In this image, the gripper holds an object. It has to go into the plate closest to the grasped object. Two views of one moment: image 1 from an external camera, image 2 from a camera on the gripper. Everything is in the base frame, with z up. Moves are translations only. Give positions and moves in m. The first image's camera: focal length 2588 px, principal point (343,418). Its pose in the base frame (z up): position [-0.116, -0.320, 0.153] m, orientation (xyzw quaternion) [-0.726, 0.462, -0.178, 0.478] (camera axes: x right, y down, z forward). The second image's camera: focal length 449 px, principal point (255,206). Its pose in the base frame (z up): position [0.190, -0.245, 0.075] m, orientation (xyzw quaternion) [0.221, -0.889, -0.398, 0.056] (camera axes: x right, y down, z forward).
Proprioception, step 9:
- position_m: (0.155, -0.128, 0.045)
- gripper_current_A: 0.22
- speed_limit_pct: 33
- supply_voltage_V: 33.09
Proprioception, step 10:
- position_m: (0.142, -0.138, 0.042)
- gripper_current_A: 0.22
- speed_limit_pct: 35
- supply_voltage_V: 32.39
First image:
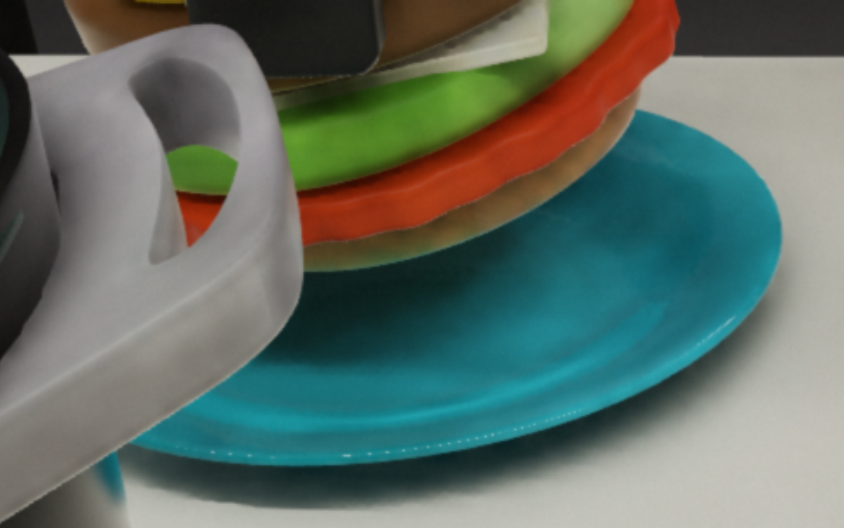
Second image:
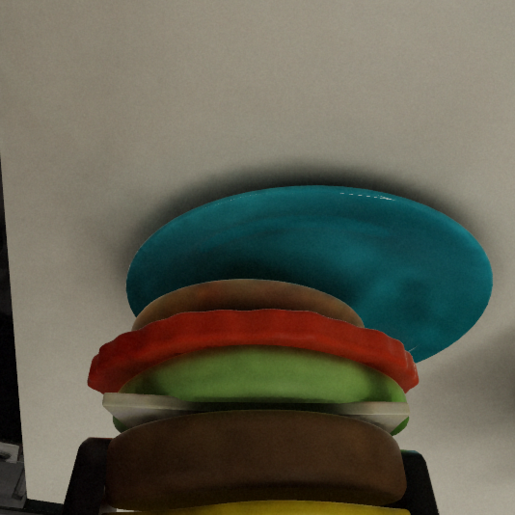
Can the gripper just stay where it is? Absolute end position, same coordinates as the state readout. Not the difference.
(0.142, -0.138, 0.042)

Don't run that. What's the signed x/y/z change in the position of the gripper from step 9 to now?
(-0.013, -0.010, -0.003)

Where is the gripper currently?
(0.142, -0.138, 0.042)

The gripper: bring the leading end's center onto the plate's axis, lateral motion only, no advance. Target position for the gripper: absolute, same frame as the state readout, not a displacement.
(0.126, -0.143, 0.042)
